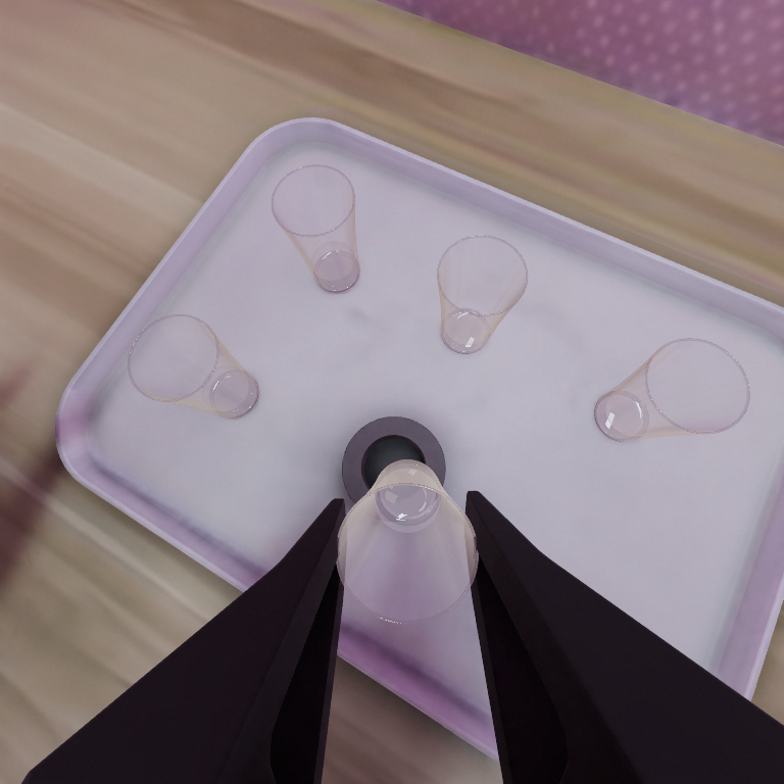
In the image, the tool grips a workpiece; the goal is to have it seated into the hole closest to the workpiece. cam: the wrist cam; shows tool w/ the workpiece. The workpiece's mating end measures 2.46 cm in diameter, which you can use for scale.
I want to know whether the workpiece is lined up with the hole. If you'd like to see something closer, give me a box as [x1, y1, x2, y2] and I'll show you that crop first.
[310, 390, 530, 610]
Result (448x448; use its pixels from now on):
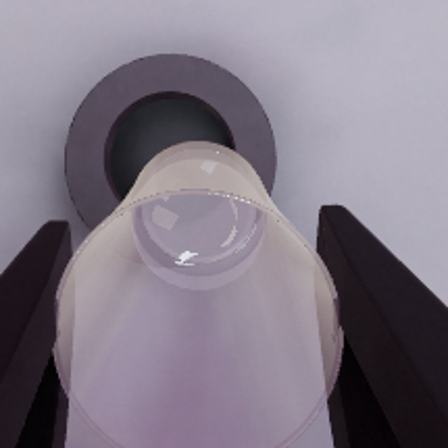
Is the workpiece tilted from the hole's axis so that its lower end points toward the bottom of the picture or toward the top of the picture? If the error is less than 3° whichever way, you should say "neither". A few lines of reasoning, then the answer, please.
Lower end at (198, 205)
50 mm back along its center line: (194, 317)
If it were straight, that would be at (193, 195)
The difference has a component of 122.7 px toward the bottom of the picture
At about 8.67 px/mm, that's 122.7 / 8.67 = 14.2 mm
Its top leans asin(14.2 / 50) = 16° that way, so its lower end points toward the top of the picture
Answer: up
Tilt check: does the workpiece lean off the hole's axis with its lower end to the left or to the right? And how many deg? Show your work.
Lower end at (198, 205)
50 mm back along its center line: (194, 317)
If it were straight, that would be at (193, 195)
The difference has a component of 0.2 px to the right
At about 8.35 px/mm, that's 0.2 / 8.35 = 0.0 mm
Its top leans asin(0.0 / 50) = 0° that way
Answer: 0°
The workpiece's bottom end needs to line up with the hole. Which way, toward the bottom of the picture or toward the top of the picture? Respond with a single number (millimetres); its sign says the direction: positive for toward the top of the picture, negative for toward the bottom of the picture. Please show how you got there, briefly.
Lower end at (198, 205), hole at (169, 157)
Gap along the axis ≈ 9.2 mm
Pushed straight in, it lands at (199, 207)
Its miss has a component of 49.9 px toward the bottom of the picture
Scale that way ≈ 5.36 px/mm
Offset = 49.9 / 5.36 = 9.3 mm
Answer: +9.3
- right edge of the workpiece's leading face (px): (266, 205)
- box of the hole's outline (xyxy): [103, 91, 236, 225]
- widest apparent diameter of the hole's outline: 134 px
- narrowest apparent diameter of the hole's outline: 132 px
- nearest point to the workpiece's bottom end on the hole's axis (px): (167, 153)
